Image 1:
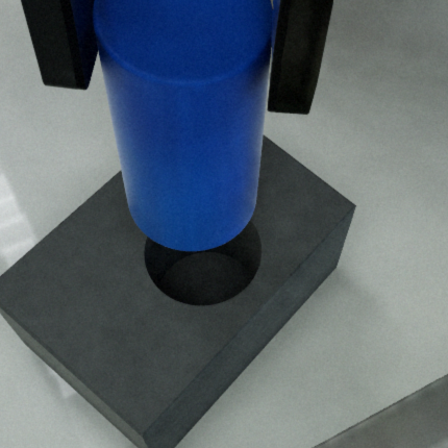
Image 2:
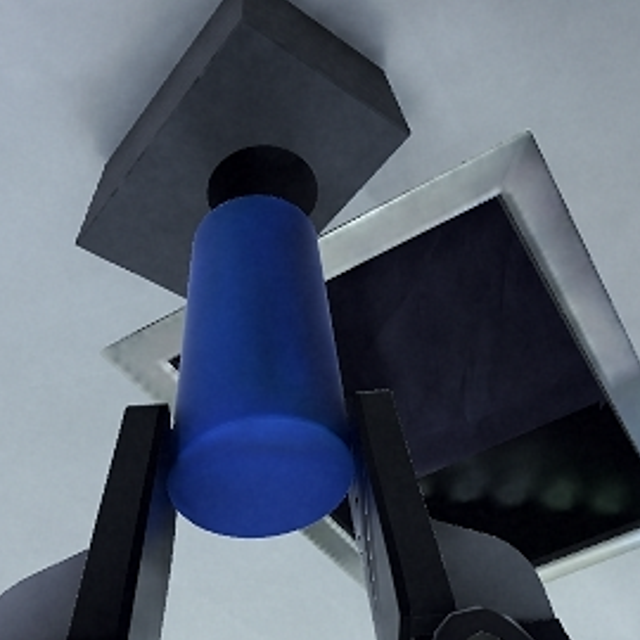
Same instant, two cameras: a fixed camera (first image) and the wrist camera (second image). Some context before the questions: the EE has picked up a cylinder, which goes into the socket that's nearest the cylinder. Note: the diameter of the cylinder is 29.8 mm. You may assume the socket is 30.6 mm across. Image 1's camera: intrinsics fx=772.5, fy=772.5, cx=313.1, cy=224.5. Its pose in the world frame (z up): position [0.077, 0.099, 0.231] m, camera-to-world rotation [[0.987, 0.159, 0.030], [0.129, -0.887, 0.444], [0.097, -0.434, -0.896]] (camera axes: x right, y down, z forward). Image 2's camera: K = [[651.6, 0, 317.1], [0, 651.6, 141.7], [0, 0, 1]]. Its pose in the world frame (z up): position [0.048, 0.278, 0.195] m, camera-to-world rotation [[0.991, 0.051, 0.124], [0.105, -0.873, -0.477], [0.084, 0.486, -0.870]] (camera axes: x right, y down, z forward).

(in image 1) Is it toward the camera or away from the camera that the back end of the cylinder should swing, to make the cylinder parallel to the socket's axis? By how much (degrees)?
Toward, 2°
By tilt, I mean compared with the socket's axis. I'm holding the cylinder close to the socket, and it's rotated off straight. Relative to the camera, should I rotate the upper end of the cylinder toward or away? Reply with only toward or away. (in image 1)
toward
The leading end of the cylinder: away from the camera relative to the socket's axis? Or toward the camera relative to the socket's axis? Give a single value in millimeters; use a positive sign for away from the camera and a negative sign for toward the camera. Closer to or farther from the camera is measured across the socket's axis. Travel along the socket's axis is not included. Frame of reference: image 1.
+3
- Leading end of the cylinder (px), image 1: (192, 194)
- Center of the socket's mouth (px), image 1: (203, 250)
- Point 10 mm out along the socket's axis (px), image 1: (202, 234)
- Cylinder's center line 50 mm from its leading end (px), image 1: (187, 53)
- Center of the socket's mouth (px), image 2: (262, 193)
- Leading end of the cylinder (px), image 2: (255, 246)
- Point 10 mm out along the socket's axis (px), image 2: (263, 214)
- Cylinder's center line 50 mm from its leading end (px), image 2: (261, 422)
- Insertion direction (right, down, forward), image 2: [-0.08, -0.49, 0.87]
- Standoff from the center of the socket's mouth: 26 mm
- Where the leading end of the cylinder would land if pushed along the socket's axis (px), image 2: (255, 186)
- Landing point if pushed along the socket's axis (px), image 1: (197, 241)
